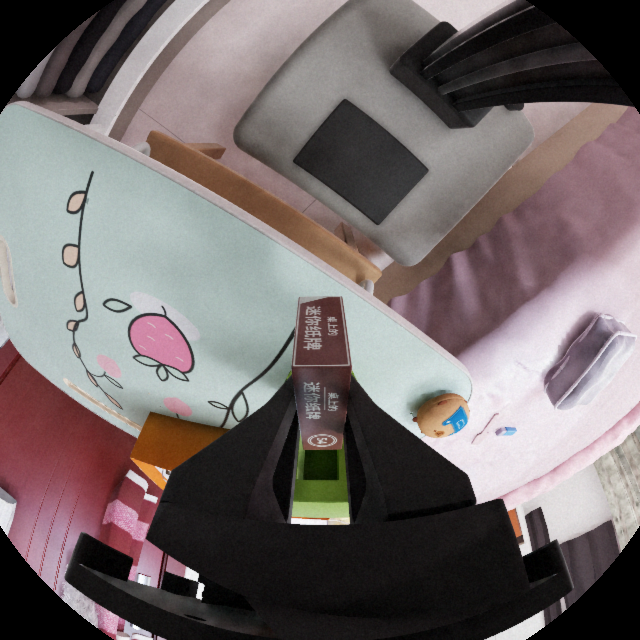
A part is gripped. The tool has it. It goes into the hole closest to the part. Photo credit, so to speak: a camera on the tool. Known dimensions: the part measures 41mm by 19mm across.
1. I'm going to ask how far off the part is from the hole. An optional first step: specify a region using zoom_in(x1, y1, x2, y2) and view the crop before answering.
zoom_in(210, 250, 430, 470)
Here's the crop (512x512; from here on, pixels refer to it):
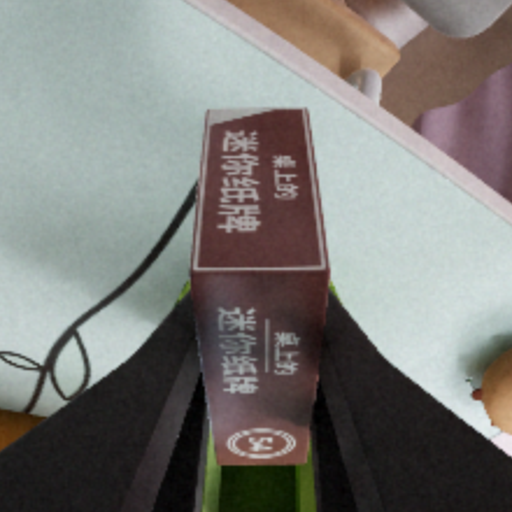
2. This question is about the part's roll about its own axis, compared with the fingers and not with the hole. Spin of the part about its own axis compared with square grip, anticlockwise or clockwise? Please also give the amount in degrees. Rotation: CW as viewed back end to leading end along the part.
anticlockwise, 1°
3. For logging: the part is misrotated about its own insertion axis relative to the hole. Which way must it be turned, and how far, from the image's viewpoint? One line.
clockwise 2 degrees
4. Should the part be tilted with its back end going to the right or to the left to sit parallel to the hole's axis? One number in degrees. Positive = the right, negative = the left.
-1
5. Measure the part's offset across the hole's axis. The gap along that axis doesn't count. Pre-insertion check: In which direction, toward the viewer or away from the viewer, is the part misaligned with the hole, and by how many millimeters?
Away from the viewer, 4.8 mm
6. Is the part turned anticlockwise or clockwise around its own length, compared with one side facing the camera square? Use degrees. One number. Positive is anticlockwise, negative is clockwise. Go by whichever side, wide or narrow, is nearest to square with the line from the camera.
0
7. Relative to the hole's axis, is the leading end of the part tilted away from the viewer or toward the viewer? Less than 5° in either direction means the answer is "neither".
neither
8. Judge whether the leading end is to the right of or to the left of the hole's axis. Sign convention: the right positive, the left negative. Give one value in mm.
2.7
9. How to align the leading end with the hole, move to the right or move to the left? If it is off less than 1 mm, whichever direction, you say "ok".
left
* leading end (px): (260, 385)
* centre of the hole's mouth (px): (253, 454)
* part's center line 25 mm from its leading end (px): (259, 320)
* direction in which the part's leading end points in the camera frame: [0.01, 0.79, 0.61]
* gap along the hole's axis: 26.1 mm
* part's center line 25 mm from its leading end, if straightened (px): (257, 317)
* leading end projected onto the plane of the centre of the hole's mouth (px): (262, 438)
